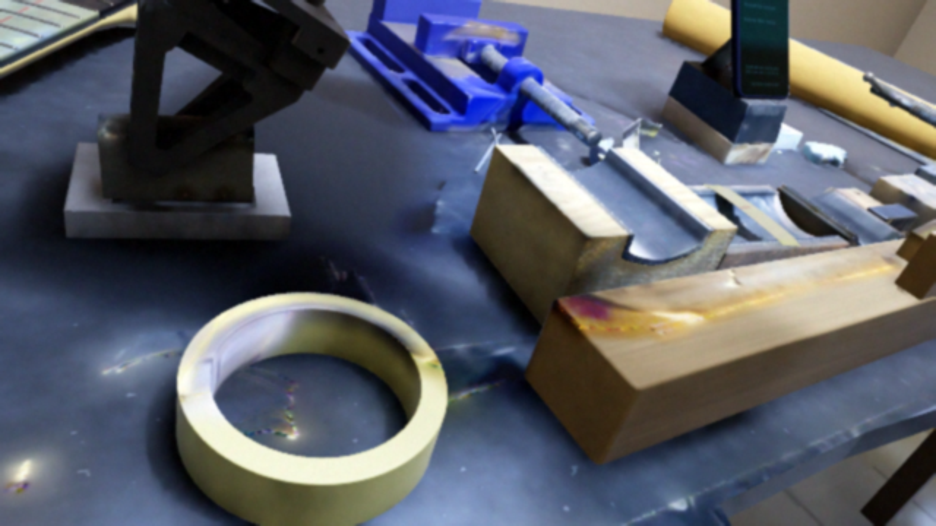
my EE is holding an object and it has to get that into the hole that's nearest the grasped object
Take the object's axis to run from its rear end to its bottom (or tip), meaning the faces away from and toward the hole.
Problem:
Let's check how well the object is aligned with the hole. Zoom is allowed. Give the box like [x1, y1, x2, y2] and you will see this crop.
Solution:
[80, 10, 350, 280]
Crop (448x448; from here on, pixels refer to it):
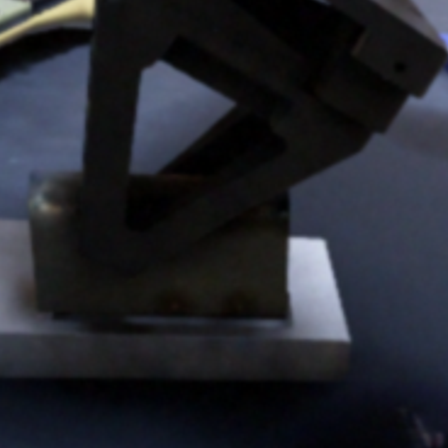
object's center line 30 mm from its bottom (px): (165, 197)
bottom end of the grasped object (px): (167, 297)
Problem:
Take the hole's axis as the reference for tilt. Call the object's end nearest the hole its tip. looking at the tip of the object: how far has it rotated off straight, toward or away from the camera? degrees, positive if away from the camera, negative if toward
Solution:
-4°
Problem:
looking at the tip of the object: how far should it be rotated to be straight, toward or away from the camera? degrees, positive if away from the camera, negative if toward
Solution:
+4°
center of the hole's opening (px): (174, 304)
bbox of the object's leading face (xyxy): [38, 280, 288, 314]
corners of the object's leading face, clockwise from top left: (43, 280), (281, 283), (288, 314), (38, 313)
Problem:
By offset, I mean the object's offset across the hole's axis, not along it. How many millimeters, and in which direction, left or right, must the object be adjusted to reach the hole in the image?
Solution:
2 mm, right
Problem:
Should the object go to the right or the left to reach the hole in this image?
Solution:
The right
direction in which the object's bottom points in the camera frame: [-0.19, 0.84, 0.50]
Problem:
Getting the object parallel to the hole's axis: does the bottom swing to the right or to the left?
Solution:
left
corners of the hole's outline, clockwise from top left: (47, 280), (289, 291), (296, 328), (42, 320)
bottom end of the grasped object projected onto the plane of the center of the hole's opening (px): (167, 307)
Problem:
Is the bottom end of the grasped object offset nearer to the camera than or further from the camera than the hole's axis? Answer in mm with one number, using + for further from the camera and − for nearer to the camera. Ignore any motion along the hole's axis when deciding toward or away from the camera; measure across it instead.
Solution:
-2
